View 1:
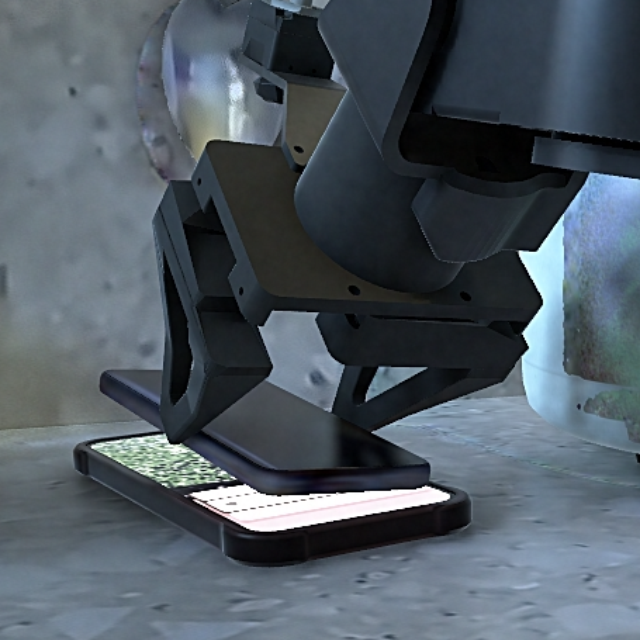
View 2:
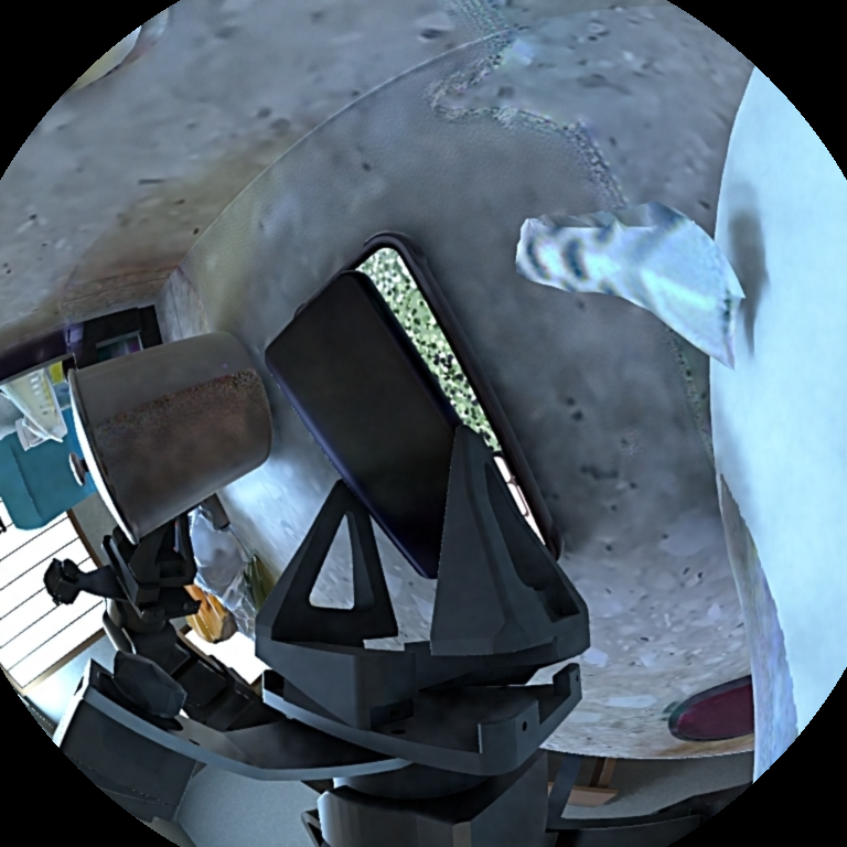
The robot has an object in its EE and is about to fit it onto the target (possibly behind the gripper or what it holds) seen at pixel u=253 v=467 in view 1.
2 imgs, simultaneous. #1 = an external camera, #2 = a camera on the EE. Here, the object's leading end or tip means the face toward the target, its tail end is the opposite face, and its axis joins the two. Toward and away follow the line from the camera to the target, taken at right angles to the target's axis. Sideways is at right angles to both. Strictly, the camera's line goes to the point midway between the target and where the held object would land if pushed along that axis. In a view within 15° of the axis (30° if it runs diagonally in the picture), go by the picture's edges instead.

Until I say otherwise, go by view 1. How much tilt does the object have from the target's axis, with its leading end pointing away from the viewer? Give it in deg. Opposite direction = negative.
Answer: 3

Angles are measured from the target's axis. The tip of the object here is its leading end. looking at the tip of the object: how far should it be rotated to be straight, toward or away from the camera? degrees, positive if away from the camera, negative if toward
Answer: -3°

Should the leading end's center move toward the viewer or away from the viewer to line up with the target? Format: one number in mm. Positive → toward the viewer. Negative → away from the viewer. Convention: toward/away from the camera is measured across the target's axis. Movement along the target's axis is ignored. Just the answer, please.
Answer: -0.4

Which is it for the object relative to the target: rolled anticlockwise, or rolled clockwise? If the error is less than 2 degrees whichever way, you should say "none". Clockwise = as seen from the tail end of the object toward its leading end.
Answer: none

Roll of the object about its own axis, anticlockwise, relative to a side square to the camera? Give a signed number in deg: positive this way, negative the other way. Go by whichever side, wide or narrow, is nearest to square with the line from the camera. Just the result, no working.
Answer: 29

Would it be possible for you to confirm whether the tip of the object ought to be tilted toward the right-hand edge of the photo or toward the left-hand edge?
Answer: It ought to be tilted toward the right-hand edge.

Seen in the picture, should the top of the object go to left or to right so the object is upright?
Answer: left
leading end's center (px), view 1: (251, 436)
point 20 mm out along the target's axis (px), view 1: (251, 412)
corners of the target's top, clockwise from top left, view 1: (62, 444), (254, 420), (487, 496), (252, 537)
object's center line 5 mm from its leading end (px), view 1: (253, 423)
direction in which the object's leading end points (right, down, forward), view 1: [-0.13, 0.98, 0.13]
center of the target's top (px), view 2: (414, 437)
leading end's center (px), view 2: (400, 449)
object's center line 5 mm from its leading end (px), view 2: (395, 455)
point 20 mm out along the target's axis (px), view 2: (390, 457)
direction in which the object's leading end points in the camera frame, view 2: [0.34, -0.42, 0.84]
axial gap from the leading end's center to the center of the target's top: 11.3 mm
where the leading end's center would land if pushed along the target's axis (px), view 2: (413, 438)
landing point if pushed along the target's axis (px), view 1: (252, 467)
